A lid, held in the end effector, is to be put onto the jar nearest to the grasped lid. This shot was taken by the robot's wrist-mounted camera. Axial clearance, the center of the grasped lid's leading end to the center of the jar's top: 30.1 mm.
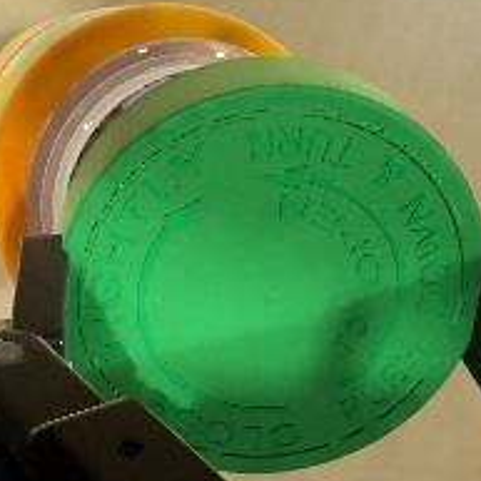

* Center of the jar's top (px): (210, 220)
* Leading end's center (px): (253, 252)
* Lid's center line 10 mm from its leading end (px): (263, 276)
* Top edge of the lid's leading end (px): (268, 55)
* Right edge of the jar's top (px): (353, 216)
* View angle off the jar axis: 18°
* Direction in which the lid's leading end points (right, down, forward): [-0.02, -0.42, 0.91]
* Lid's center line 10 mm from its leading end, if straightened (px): (271, 266)
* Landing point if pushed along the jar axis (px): (210, 220)
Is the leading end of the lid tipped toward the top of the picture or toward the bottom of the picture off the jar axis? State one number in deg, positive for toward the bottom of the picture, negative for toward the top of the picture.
-10
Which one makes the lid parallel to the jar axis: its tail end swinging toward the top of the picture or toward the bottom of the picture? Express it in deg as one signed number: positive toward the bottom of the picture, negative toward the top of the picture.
-10
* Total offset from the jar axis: 0.1 mm
